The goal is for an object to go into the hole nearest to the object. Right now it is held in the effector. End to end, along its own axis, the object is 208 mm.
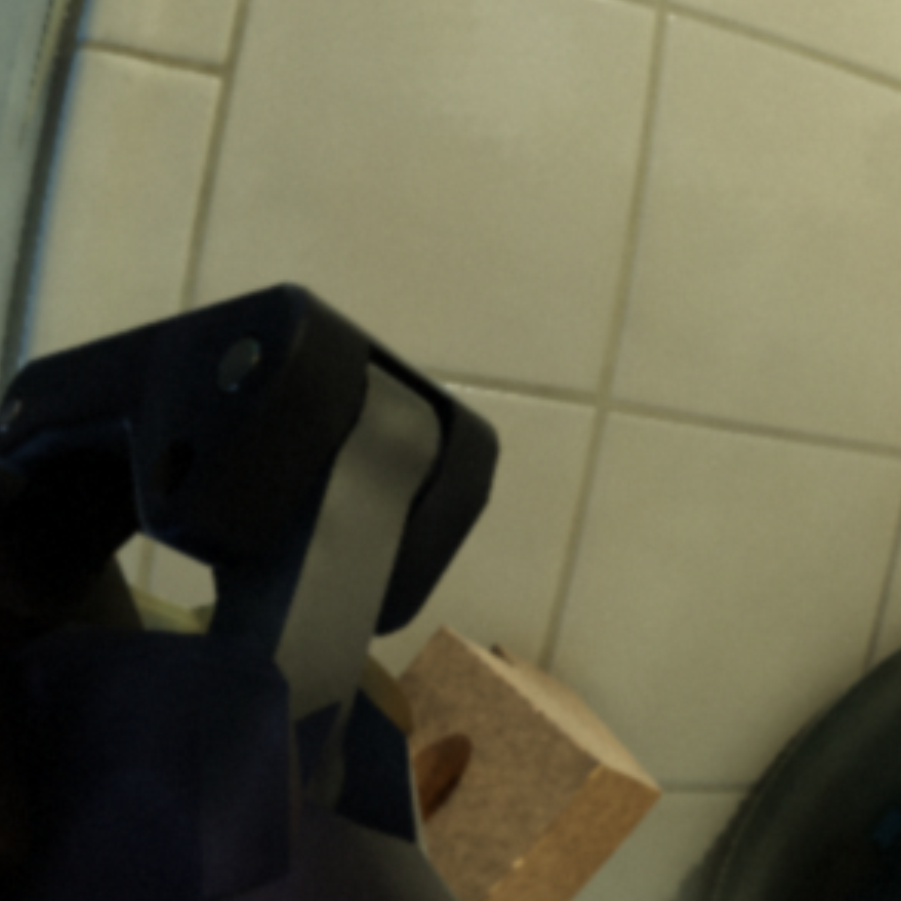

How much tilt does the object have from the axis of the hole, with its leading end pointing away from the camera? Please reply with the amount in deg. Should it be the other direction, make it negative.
-20
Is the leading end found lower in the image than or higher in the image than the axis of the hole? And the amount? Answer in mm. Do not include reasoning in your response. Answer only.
8 mm higher
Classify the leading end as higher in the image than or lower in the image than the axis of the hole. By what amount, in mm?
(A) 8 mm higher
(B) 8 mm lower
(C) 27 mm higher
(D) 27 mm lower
A
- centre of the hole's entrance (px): (414, 793)
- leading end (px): (405, 750)
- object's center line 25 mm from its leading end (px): (311, 705)
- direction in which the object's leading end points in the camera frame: [0.78, 0.54, 0.32]
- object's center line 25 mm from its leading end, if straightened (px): (335, 721)
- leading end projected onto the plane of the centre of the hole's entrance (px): (418, 755)
